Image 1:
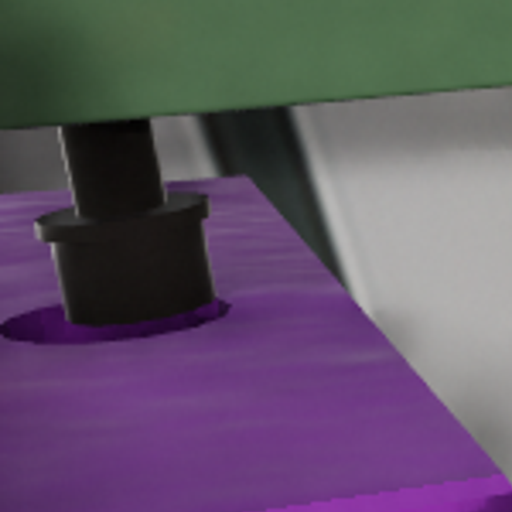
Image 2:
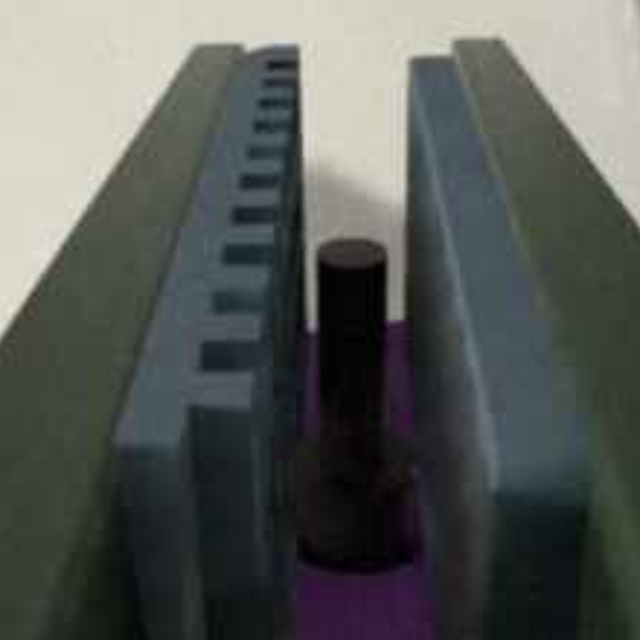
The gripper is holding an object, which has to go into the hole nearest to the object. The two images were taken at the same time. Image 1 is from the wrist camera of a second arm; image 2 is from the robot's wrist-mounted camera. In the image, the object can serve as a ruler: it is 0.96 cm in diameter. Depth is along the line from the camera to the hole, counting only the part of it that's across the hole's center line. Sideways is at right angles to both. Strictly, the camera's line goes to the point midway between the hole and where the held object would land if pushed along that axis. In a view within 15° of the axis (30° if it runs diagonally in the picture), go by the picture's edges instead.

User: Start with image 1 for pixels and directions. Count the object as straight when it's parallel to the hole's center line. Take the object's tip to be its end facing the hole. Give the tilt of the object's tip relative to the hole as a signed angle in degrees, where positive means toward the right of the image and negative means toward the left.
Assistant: +4.1°

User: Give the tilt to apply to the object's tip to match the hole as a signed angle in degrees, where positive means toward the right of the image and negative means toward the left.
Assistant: -4.1°

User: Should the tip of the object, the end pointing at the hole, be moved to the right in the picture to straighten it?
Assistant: No

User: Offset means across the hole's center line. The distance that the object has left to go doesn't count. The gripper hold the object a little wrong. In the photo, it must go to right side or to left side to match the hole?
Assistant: Left side

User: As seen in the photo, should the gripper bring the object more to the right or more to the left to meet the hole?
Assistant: It should bring it more to the left.
